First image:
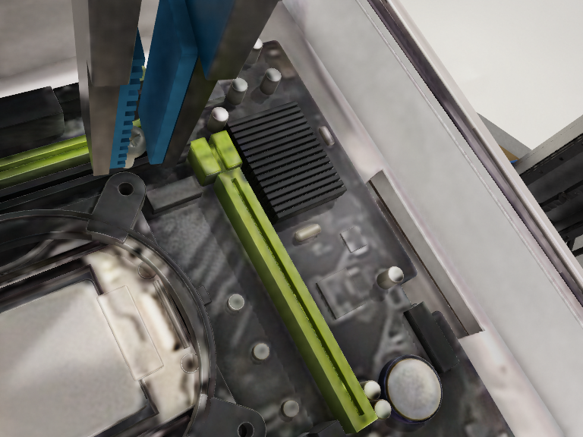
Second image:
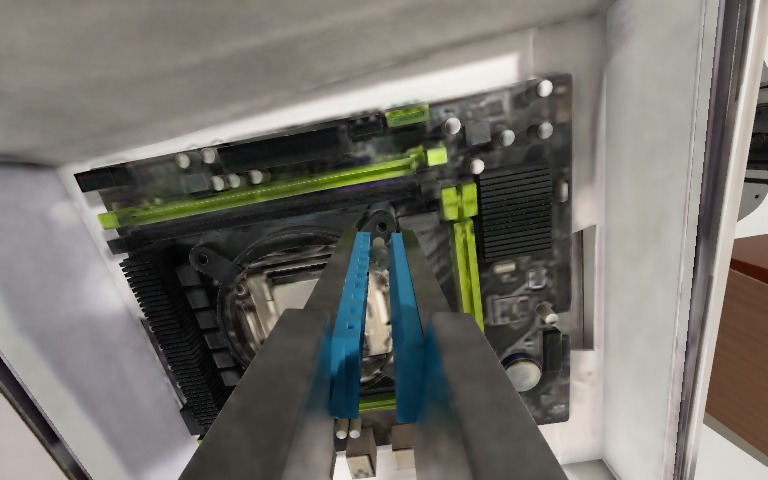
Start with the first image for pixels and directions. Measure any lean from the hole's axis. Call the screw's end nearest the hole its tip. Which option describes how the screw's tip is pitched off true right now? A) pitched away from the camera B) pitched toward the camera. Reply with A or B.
A
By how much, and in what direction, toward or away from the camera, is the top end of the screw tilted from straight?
4° toward the camera
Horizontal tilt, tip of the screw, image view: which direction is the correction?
Right
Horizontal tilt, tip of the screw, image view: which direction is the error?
Left
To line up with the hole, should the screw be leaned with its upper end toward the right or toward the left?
Its upper end should be leaned toward the left.
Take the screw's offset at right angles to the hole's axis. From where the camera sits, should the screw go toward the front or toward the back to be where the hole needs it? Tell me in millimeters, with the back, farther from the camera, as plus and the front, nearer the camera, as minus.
+0.8 mm
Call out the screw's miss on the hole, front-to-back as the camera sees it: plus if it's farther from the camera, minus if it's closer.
-0.8 mm
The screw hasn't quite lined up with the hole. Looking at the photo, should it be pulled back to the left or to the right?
It should be pulled back to the right.
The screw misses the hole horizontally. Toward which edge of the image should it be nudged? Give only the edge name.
right
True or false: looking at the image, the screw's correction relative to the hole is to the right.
True
